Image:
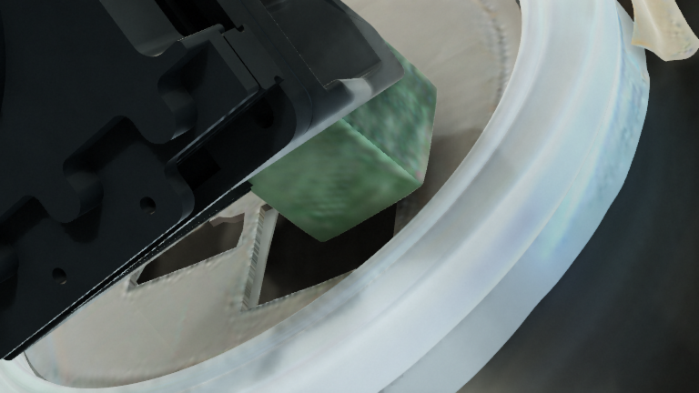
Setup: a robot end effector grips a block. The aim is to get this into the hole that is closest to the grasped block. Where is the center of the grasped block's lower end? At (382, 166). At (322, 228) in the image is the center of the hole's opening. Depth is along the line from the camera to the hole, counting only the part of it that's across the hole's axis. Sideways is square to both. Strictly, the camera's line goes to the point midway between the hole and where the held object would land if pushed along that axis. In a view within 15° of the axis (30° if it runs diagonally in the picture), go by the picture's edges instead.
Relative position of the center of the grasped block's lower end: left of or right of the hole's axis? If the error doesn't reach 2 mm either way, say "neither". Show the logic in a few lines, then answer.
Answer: Lower end at (382, 166), hole at (322, 228)
Gap along the axis ≈ 4.1 mm
Pushed straight in, it lands at (392, 180)
Its miss has a component of 83.9 px right
Scale that way ≈ 4.77 px/mm
Offset = 83.9 / 4.77 = 17.6 mm
So: right
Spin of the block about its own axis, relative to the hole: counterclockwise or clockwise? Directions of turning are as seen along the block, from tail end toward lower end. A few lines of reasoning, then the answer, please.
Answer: Across its lower end, its midline runs from (333, 196) to (434, 135)
Matched to the hole, that would run from (332, 202) to (435, 128)
So it's rolled about 7° clockwise
So: clockwise
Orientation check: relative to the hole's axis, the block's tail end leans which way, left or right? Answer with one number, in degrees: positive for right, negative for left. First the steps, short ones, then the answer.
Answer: Lower end at (382, 166)
10 mm back along its center line: (348, 139)
If it were straight, that would be at (357, 133)
The difference has a component of 10.8 px left
At about 4.91 px/mm, that's 10.8 / 4.91 = 2.2 mm
Its tail end leans asin(2.2 / 10) = 13° that way, so its lower end points right
So: -13
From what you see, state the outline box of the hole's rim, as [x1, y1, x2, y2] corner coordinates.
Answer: [240, 145, 401, 315]
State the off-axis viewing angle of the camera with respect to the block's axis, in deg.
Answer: 64°
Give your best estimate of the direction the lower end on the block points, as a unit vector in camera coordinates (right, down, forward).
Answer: [0.71, 0.56, 0.44]
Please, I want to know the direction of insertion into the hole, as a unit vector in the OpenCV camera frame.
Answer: [0.52, 0.67, 0.52]
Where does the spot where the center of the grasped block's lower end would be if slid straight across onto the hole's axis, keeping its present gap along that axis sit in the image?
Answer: (312, 215)
